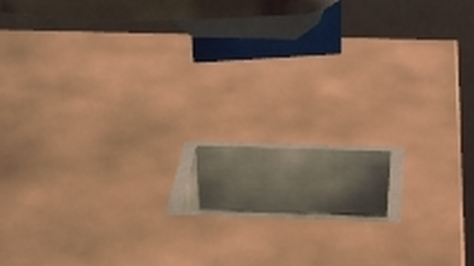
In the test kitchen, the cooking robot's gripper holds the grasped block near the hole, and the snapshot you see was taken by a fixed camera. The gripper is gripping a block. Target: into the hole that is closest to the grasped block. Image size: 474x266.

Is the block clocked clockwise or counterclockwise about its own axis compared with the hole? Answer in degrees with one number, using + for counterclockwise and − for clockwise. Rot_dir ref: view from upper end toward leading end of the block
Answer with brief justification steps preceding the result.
Across its leading end, its midline runs from (192, 49) to (340, 41)
Matched to the hole, that would run from (193, 44) to (340, 45)
So it's rolled about 7° counterclockwise
So: 7

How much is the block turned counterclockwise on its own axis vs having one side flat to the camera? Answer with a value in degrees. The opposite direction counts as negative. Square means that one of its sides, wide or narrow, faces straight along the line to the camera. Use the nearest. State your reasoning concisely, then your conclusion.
Across its leading end, its midline runs from (192, 49) to (340, 41)
Square to the camera, that would run from (192, 48) to (340, 42)
So it's rolled about 2° counterclockwise
So: 2

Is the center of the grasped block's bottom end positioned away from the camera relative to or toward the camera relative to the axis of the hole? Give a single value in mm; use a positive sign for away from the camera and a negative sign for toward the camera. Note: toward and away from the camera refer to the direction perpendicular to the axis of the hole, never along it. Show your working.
Leading end at (266, 45), hole at (287, 180)
Gap along the axis ≈ 21.1 mm
Pushed straight in, it lands at (268, 187)
Its miss has a component of 7.5 px toward the camera
Scale that way ≈ 4.52 px/mm
Offset = 7.5 / 4.52 = 1.7 mm
So: -1.7

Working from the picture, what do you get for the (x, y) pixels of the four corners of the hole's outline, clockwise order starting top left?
(192, 145), (390, 151), (389, 217), (180, 209)

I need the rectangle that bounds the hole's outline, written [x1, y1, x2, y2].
[180, 145, 390, 217]

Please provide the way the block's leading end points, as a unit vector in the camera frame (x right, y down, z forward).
[0.07, 0.82, 0.57]

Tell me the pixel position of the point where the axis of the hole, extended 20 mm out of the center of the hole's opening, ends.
(287, 45)
